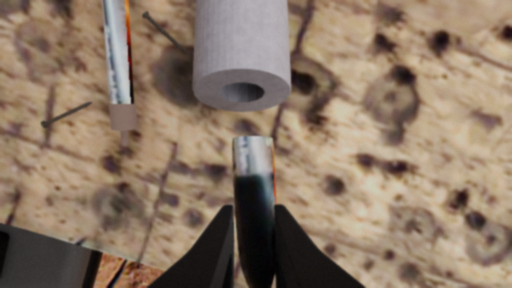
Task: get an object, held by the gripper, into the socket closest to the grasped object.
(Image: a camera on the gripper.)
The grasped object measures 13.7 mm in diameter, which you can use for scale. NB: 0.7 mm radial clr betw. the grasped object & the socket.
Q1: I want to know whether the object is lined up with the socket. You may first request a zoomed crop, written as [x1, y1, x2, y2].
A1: [130, 8, 410, 288]
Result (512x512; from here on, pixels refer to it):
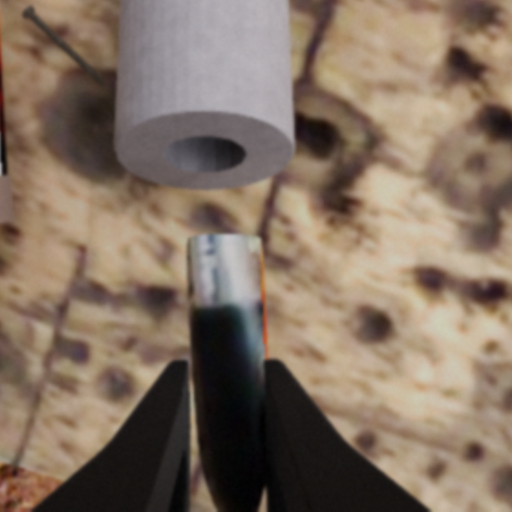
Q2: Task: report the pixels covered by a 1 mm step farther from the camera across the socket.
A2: 2.4
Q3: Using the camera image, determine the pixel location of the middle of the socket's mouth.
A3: (204, 155)
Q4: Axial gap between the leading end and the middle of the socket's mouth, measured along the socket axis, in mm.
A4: 15 mm
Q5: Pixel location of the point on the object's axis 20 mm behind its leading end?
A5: (228, 350)
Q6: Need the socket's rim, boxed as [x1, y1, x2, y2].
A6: [163, 136, 245, 172]
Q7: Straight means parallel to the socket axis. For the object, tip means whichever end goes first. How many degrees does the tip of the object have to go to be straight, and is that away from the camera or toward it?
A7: 11°, away from the camera
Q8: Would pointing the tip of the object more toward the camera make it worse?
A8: Yes
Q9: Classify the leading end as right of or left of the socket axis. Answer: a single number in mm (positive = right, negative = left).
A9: 3
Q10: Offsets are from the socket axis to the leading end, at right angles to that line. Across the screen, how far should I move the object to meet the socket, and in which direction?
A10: 3 mm to the left
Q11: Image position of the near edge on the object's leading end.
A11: (225, 232)
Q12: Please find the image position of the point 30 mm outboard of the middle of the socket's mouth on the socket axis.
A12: (205, 318)
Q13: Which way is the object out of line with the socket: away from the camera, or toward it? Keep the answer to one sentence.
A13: It is out of line away from the camera.
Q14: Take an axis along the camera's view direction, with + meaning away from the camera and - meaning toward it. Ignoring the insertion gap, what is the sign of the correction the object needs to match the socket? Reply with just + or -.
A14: -
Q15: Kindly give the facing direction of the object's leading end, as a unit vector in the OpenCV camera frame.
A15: [-0.03, -0.99, 0.11]
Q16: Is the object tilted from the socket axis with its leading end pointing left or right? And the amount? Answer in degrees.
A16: 1 degree left
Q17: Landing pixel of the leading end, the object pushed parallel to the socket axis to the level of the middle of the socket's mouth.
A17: (223, 163)
